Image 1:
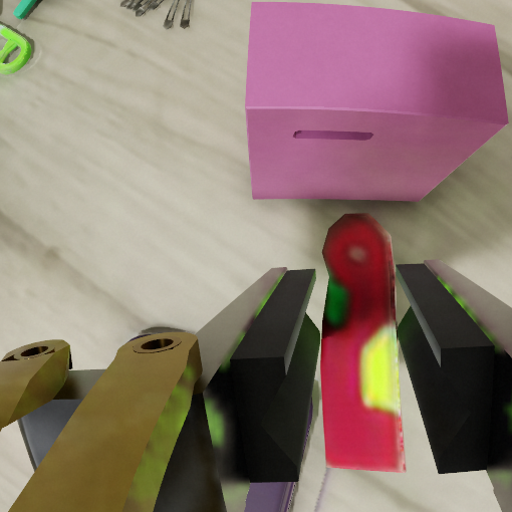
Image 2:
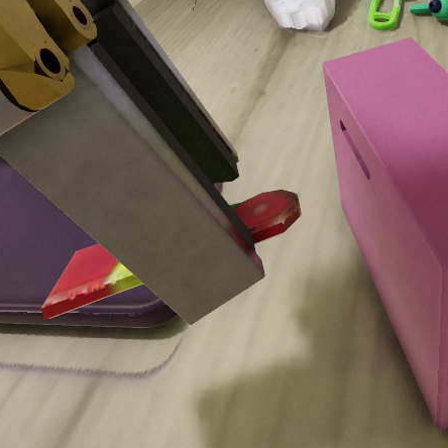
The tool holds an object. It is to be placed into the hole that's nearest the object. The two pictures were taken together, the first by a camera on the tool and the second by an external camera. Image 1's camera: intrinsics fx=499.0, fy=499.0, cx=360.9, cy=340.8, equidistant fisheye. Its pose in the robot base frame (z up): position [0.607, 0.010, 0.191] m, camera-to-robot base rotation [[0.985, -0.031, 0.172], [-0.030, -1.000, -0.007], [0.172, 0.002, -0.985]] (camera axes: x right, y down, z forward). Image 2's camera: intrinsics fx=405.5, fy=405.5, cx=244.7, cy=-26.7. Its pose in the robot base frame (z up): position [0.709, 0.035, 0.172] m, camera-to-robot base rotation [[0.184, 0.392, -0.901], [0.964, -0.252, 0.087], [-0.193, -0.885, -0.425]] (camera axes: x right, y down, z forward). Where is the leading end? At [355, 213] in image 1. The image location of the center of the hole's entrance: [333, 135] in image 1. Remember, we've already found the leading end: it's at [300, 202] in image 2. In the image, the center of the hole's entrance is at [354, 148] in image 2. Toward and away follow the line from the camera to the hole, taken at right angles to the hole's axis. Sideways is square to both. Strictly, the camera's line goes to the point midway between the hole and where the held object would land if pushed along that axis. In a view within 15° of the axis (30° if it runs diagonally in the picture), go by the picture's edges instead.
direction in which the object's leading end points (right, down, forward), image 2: [0.96, -0.26, 0.10]
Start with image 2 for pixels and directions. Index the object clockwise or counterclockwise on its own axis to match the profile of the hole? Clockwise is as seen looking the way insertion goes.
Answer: clockwise
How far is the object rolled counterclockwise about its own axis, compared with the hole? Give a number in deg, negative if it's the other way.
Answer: +30
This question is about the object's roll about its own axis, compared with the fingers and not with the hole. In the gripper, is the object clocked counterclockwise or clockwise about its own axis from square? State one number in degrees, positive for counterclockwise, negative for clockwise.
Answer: +20
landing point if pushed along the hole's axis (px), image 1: [353, 145]
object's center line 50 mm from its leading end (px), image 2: [134, 258]
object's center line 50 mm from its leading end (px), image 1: [363, 394]
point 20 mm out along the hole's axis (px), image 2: [292, 167]
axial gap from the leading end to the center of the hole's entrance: 21 mm
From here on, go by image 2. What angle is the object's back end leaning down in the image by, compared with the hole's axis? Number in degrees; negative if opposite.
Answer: +1
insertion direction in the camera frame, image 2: [0.96, -0.25, 0.09]
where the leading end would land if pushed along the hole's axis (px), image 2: [365, 182]
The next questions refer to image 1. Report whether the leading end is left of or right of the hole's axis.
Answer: right
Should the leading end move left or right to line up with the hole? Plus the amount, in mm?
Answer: left, 6 mm
